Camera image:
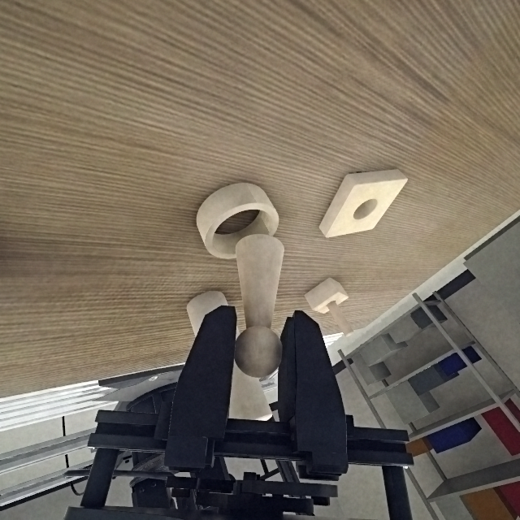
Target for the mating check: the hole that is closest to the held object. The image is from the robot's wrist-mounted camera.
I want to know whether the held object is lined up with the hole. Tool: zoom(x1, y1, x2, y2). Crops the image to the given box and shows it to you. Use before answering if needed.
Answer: zoom(190, 130, 470, 410)
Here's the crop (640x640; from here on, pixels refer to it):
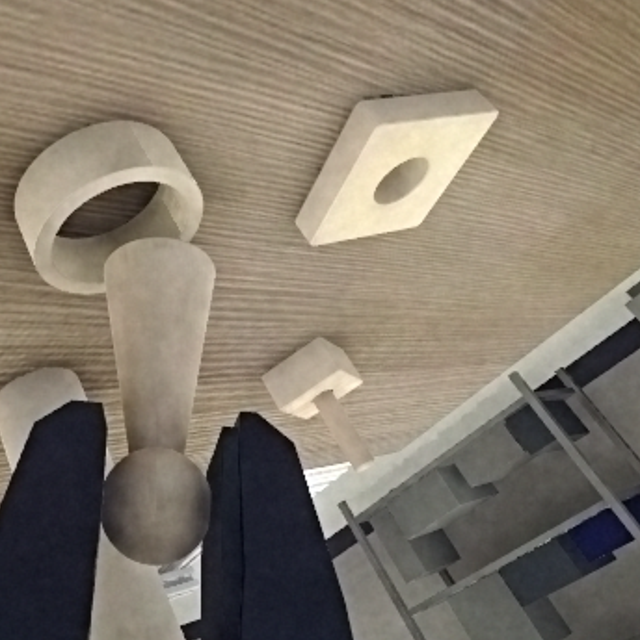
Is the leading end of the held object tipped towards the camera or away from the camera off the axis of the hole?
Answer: Away
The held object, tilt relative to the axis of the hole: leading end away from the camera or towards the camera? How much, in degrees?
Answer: Away, 9°
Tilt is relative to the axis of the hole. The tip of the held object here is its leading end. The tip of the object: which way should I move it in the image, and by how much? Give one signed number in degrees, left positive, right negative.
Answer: 22°
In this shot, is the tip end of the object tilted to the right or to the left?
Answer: It's tilted to the right.
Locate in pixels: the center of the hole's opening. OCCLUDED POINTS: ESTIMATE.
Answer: (122, 236)
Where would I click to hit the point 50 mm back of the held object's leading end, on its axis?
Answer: (155, 493)
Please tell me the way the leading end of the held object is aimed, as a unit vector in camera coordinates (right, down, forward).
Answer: [0.01, -0.80, 0.60]
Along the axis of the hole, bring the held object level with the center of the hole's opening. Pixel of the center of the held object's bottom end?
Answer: (137, 230)
